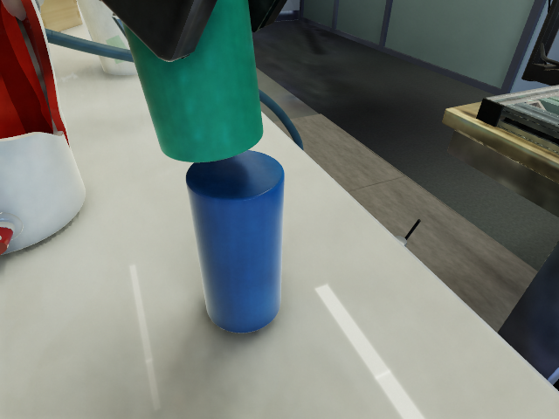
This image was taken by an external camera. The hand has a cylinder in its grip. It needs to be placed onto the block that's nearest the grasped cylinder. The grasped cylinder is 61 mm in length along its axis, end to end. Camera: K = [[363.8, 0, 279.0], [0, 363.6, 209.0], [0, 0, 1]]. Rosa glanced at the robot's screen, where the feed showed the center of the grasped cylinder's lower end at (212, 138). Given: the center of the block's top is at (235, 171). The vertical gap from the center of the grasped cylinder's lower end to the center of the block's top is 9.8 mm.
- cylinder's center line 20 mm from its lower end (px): (197, 67)
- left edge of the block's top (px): (184, 174)
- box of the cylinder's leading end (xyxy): [161, 118, 263, 163]
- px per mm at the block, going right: 3.3
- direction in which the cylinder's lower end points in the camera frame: [0.08, 0.80, 0.59]
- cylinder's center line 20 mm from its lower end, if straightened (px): (205, 67)
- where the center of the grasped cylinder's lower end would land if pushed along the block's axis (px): (215, 167)
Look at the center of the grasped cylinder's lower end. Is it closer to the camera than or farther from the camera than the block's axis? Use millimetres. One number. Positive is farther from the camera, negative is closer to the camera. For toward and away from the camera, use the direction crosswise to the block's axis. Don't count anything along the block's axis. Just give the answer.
2.9
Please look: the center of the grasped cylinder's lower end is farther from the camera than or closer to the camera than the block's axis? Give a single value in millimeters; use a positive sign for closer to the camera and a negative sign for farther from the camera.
-2.9
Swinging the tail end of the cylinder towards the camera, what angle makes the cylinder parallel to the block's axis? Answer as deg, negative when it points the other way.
1
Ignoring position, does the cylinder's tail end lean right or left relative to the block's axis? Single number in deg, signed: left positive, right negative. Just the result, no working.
6
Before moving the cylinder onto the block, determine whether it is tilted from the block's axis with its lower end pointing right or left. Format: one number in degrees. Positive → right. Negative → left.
6
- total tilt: 6 degrees
